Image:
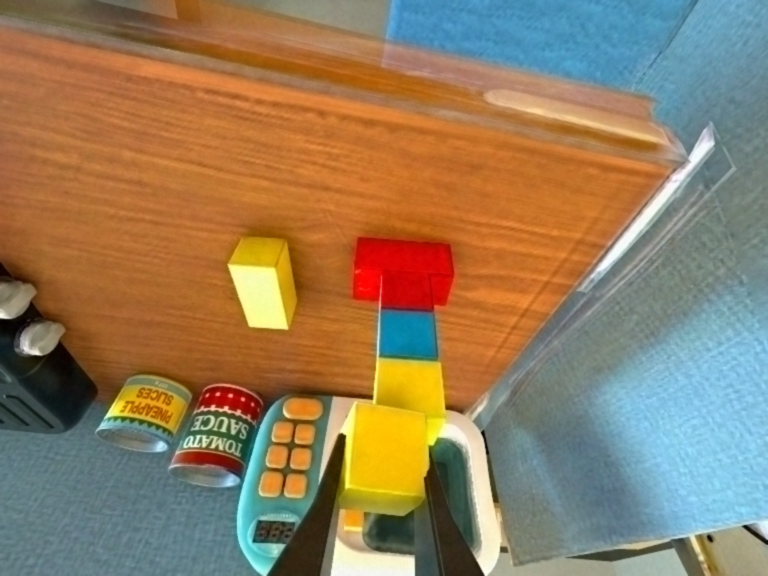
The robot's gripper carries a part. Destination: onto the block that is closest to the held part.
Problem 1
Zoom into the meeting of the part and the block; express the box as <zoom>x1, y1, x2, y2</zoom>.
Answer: <zoom>270, 320, 510, 560</zoom>
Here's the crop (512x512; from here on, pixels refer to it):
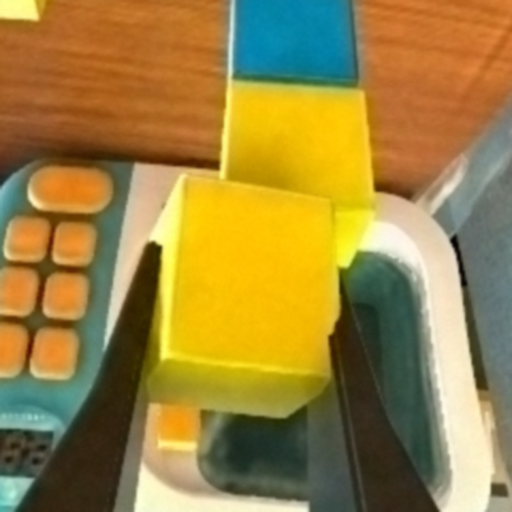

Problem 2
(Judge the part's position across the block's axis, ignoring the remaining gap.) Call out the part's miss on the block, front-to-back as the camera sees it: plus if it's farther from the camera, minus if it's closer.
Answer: -17 mm

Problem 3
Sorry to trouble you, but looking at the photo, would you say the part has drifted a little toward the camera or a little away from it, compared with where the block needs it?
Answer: toward

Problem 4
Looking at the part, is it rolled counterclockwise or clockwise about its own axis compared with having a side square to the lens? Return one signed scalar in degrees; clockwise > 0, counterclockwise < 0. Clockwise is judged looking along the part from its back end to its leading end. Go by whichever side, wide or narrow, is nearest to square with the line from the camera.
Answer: 15

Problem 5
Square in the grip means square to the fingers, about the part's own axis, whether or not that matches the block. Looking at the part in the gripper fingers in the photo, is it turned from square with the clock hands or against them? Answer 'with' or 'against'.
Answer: with

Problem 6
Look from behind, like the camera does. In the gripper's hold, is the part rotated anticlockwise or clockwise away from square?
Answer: It's rotated clockwise by 12 degrees.

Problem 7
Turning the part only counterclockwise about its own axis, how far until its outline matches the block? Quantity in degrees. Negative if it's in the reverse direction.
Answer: 12

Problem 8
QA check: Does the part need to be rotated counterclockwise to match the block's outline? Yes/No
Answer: Yes

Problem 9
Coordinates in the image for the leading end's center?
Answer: [238, 216]

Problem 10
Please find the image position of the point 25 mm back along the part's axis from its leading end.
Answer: [231, 362]

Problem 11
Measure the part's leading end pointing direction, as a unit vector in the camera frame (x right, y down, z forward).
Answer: [0.04, -0.71, 0.70]

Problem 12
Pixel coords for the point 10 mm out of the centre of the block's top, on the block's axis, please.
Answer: [291, 287]

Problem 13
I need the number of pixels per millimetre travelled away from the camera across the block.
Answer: 2.0

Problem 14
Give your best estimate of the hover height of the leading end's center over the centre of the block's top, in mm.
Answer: 3 mm

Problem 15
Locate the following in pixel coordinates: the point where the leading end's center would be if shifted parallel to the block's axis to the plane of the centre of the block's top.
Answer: [239, 200]

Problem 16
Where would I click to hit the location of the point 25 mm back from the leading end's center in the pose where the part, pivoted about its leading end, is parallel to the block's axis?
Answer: [232, 361]

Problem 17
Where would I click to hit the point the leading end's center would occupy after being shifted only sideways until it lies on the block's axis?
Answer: [291, 254]

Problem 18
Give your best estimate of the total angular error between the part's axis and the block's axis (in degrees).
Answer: 1°
